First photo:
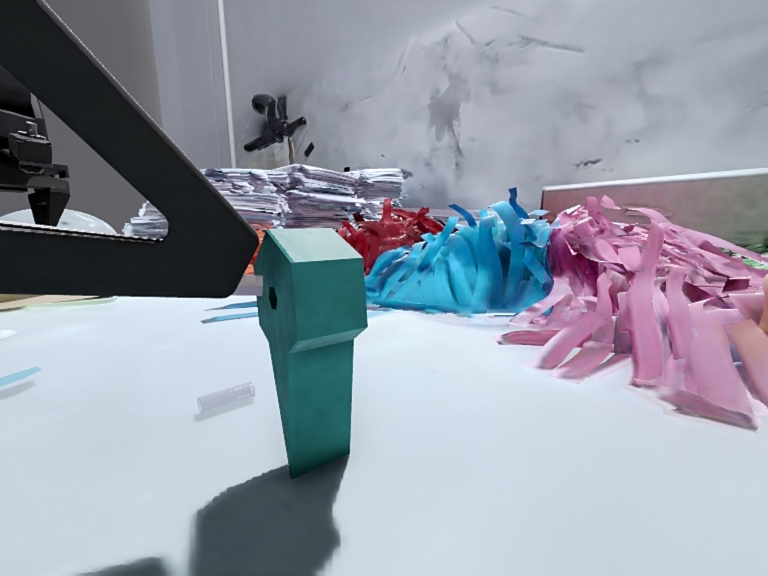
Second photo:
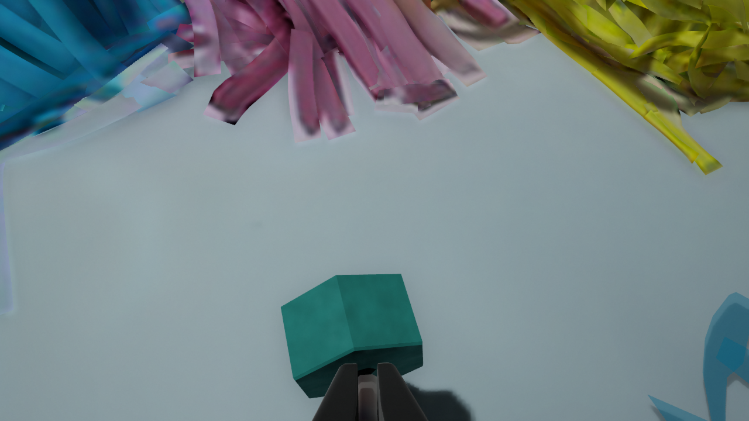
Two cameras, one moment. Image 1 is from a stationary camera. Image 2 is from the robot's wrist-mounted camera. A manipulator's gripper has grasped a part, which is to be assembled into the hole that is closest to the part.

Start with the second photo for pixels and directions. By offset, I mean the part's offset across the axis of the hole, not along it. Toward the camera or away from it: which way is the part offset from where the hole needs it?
Toward

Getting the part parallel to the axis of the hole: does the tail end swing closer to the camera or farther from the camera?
Farther

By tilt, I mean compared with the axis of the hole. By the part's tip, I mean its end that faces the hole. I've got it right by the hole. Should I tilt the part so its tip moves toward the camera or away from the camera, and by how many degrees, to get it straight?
Tip toward the camera, 6°

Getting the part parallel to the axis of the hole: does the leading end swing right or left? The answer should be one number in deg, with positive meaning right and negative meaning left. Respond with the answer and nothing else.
-13

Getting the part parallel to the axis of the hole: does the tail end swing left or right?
Right
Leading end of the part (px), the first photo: (262, 285)
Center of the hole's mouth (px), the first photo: (272, 298)
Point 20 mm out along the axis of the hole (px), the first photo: (170, 311)
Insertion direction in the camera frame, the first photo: [0.81, -0.11, 0.58]
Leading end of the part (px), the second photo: (367, 378)
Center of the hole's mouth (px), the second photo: (362, 372)
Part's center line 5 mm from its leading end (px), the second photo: (367, 402)
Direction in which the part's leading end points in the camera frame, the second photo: [-0.02, -0.78, 0.62]
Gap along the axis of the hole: 2.3 mm
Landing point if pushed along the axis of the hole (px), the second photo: (364, 367)
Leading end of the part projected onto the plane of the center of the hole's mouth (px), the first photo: (272, 284)

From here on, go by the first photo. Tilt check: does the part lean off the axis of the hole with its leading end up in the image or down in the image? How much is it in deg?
Down, 8°

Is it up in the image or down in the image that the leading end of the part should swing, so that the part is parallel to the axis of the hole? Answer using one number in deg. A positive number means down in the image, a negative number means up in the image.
-8
